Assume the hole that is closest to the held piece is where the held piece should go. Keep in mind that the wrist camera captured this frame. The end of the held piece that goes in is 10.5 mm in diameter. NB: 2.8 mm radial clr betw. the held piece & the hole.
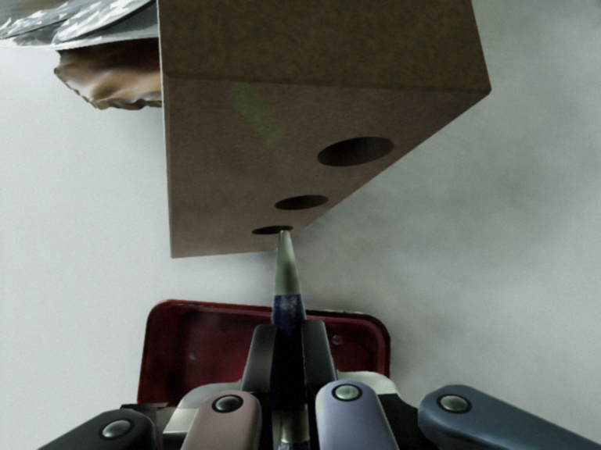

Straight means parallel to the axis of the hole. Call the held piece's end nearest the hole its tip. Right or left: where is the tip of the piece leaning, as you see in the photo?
right
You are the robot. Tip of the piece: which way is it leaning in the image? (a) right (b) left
a
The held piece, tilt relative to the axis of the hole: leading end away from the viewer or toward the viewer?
toward
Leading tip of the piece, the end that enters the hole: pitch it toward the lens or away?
Away
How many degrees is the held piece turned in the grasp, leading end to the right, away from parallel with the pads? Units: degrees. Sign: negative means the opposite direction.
0
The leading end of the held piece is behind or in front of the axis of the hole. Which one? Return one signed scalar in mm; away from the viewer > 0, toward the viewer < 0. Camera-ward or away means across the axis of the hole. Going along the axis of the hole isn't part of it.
4.5
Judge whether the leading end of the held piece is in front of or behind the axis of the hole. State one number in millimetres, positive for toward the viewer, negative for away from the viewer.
-4.5
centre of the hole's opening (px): (301, 202)
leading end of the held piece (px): (284, 230)
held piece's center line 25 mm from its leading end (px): (288, 314)
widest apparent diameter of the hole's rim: 55 px
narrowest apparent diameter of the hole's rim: 13 px
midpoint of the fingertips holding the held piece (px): (291, 353)
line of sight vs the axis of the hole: 76 degrees
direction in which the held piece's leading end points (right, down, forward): [-0.06, -0.99, 0.12]
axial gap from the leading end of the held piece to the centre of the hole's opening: 6.8 mm
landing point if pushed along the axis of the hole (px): (281, 209)
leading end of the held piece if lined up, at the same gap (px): (304, 225)
